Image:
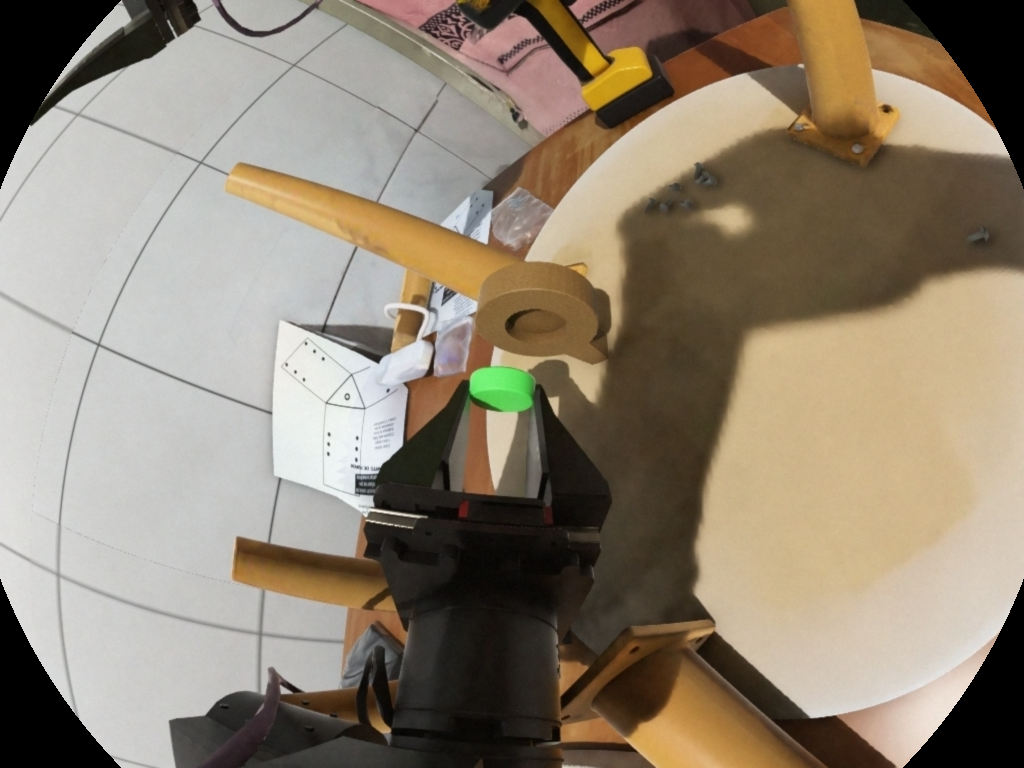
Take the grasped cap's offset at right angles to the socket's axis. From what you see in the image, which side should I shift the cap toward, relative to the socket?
The right
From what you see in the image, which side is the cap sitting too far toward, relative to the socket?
The left
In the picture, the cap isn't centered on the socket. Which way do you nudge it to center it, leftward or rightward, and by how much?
Rightward, 15.7 mm
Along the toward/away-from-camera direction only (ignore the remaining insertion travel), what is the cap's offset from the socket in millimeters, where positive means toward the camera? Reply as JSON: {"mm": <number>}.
{"mm": -3.3}
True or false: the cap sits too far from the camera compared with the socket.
True
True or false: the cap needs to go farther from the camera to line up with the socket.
False
